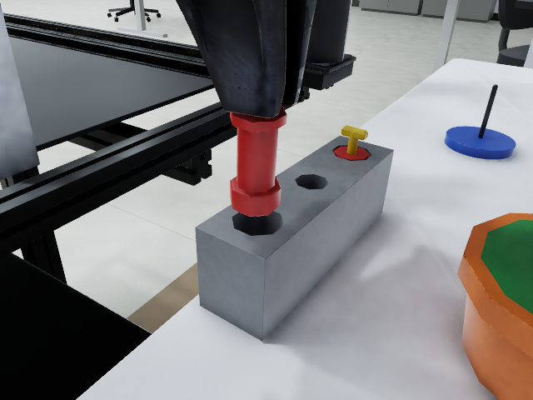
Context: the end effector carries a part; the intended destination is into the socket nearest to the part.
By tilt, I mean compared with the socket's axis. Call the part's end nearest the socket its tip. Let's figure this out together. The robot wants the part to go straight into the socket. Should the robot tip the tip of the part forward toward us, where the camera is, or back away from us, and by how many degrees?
Forward toward us, 5 degrees.
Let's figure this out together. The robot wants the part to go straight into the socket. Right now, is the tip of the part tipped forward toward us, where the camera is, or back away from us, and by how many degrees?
Back away from us, 5 degrees.
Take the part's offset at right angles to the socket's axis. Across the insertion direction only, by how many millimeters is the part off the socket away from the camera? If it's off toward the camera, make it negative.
-6.5 mm
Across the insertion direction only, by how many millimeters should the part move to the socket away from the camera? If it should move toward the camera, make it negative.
+6.5 mm
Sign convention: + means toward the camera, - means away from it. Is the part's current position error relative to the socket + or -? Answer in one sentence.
The error is +.
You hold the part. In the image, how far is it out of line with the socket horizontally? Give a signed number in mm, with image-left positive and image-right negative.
+1.5 mm
